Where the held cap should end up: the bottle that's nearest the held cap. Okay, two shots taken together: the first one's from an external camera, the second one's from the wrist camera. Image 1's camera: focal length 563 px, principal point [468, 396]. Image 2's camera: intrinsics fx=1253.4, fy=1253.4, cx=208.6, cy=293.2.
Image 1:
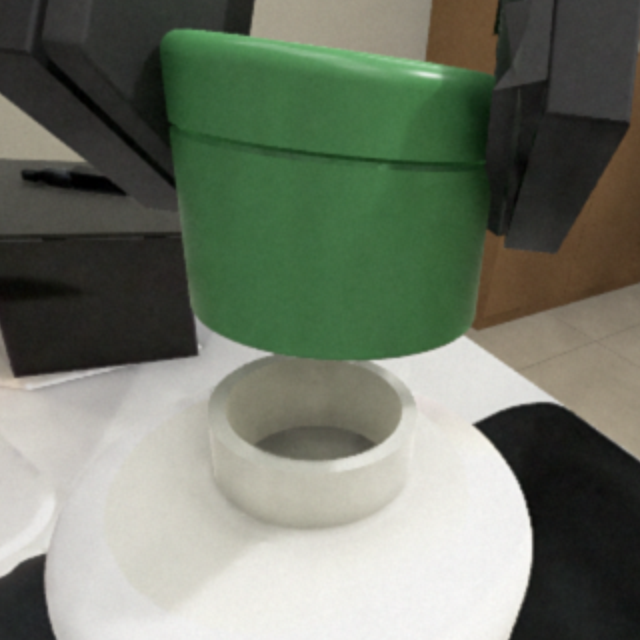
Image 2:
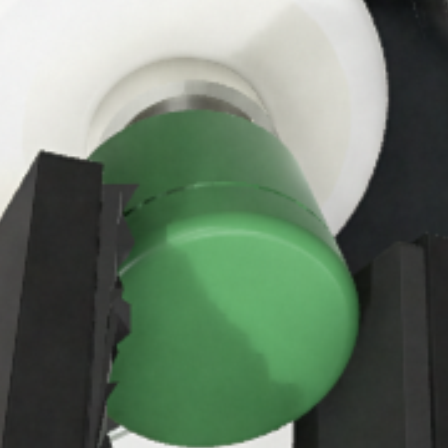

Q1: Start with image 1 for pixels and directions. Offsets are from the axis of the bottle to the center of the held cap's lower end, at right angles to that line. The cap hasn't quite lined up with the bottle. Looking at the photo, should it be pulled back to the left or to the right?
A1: It should be pulled back to the left.

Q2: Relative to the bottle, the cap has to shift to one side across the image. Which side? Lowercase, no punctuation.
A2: left

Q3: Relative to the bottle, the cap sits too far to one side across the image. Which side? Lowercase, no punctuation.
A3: right

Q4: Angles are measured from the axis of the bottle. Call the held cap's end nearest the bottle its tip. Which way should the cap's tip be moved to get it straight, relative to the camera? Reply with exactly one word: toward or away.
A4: away

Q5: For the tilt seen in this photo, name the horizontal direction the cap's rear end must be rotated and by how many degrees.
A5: Right, 2°

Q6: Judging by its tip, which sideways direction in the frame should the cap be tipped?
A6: Left

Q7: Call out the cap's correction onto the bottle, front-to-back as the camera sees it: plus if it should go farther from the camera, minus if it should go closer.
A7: -1 mm

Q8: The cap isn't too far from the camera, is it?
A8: Yes, it is.
